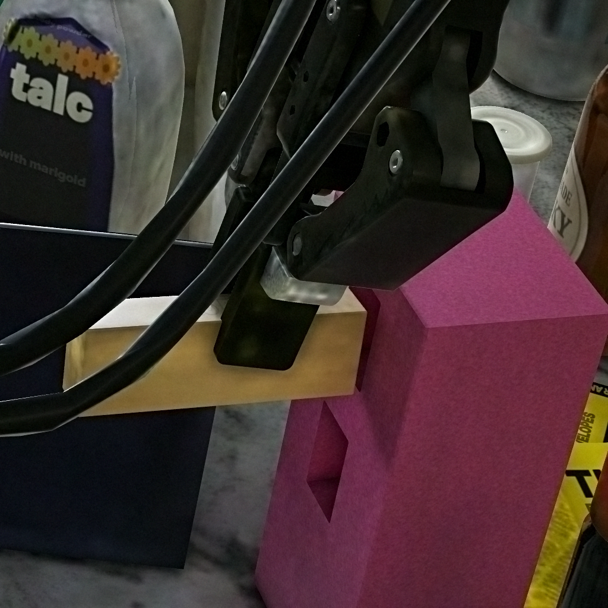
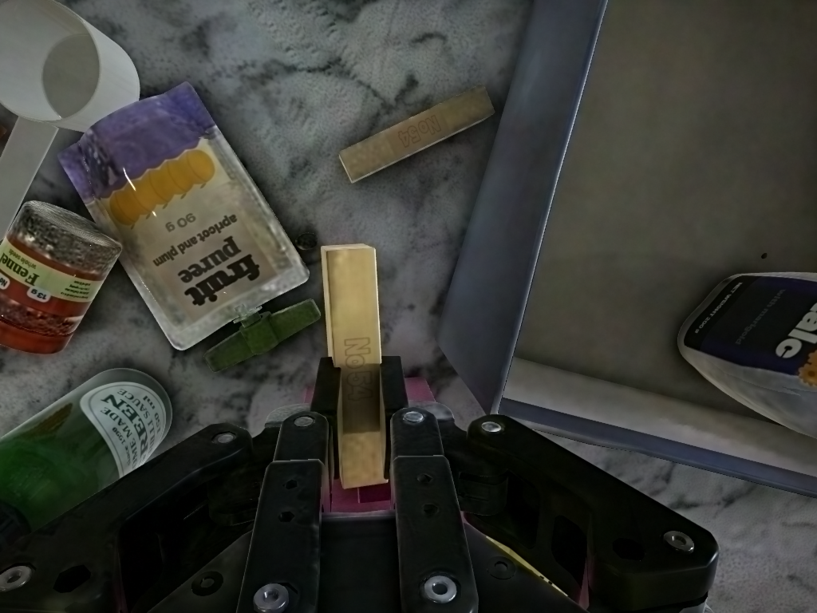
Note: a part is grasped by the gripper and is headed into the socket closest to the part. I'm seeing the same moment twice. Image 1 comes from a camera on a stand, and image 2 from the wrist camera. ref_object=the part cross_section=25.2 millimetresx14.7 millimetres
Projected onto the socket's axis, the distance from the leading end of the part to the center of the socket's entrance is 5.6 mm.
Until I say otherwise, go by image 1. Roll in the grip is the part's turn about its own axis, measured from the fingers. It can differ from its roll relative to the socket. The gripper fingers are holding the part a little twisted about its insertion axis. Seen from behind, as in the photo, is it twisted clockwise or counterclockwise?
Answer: Counterclockwise

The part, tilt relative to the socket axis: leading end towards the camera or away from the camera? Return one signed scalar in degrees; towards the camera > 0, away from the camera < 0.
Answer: 0

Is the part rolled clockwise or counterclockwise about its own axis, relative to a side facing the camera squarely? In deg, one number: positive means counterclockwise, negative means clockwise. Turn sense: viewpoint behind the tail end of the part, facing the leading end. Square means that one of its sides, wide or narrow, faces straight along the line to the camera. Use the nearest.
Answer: -31

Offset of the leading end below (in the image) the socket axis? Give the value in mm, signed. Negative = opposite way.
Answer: 3.1

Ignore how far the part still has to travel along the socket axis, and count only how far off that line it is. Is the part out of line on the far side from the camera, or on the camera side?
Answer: On the camera side, 7.9 mm.

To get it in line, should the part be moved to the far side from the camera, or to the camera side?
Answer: To the far side from the camera, 7.9 mm.

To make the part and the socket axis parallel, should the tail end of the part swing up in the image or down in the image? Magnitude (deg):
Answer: 0°

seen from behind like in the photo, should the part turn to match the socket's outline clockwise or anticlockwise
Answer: clockwise

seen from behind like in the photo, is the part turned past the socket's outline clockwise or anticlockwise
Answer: anticlockwise
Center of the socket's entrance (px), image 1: (357, 327)
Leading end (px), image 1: (350, 340)
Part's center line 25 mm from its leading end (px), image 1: (261, 346)
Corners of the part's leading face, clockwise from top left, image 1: (347, 284), (368, 311), (354, 395), (333, 367)
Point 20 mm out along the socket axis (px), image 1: (288, 333)
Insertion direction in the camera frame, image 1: [0.92, -0.07, 0.38]
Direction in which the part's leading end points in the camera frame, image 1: [0.93, -0.06, 0.37]
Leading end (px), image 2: (360, 469)
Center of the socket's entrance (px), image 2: (384, 479)
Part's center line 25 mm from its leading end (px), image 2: (356, 398)
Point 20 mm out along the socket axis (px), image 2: (381, 424)
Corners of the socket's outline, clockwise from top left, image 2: (356, 463), (407, 458), (417, 497), (358, 503)
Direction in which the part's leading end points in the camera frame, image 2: [0.04, 0.98, 0.17]
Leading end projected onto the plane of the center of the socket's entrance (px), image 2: (361, 484)
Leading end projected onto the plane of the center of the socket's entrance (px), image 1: (370, 338)
